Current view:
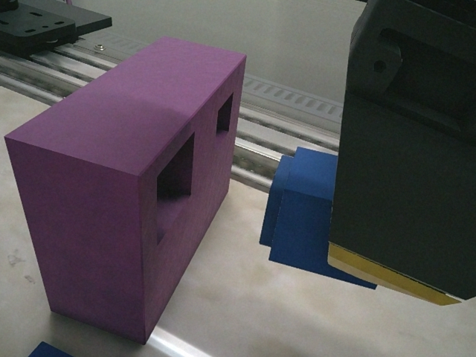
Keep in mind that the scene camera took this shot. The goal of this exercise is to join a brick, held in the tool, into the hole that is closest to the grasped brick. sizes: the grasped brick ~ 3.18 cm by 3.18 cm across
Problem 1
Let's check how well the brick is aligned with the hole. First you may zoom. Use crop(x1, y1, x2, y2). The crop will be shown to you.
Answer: crop(120, 10, 400, 290)
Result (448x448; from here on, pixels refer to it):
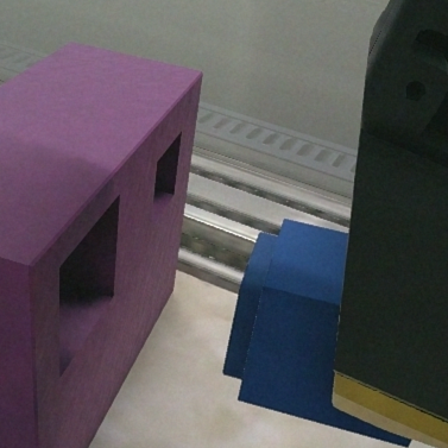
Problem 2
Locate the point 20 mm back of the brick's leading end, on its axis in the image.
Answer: (326, 323)
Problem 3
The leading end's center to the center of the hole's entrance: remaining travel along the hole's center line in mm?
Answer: 35.0 mm
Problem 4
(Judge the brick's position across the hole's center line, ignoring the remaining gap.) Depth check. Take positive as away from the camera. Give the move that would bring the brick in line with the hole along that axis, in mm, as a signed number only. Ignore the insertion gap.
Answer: -4.1
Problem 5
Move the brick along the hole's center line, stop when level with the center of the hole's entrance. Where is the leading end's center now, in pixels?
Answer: (102, 261)
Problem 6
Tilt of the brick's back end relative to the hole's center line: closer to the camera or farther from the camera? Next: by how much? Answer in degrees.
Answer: Farther, 1 degree
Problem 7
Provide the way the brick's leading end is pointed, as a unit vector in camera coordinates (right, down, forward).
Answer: [-0.96, -0.24, 0.15]
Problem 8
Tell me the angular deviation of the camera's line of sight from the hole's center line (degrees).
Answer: 72 degrees
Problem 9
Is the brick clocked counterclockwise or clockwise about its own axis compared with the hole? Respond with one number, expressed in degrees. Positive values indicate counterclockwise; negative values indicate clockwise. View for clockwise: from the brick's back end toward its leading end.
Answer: -4
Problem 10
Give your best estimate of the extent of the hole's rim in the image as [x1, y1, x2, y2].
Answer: [59, 193, 120, 378]
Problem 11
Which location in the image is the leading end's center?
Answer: (241, 301)
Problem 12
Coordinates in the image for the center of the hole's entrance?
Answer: (90, 284)
